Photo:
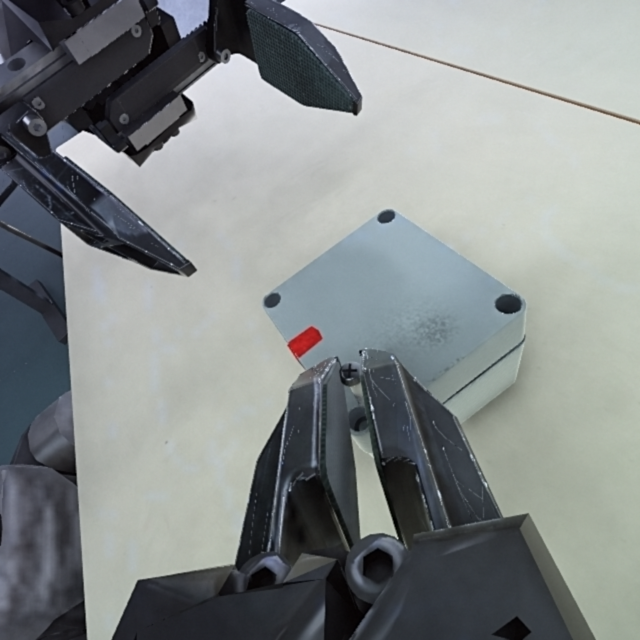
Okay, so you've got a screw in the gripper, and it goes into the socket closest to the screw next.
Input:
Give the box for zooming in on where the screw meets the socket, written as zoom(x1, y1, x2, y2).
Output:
zoom(310, 350, 410, 450)
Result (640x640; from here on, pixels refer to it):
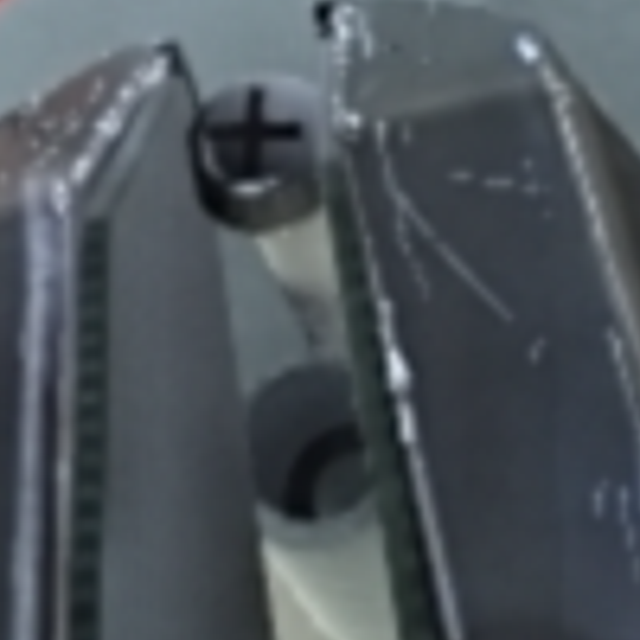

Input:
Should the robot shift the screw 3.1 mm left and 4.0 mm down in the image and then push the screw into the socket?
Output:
No. Tilt the screw's rear end 4° left, pivoting on its leading end. Then make that move, and guide it straight in.

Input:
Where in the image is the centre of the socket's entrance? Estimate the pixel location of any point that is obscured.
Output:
[311, 438]

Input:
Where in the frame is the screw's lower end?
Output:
[354, 338]

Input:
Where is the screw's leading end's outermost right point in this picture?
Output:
[396, 333]

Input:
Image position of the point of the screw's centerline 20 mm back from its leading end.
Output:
[273, 171]

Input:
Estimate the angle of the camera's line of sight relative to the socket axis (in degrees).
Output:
24°

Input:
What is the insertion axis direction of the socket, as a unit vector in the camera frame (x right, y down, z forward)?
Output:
[0.33, 0.53, 0.78]

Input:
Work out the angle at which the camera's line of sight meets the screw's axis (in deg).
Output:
23°

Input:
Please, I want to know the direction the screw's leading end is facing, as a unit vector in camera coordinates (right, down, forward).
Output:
[0.27, 0.54, 0.79]

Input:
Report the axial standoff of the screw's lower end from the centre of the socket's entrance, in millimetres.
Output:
2.4 mm

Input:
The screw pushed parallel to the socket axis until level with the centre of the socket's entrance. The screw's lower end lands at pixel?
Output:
[365, 355]

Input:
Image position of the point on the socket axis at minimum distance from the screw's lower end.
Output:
[299, 422]
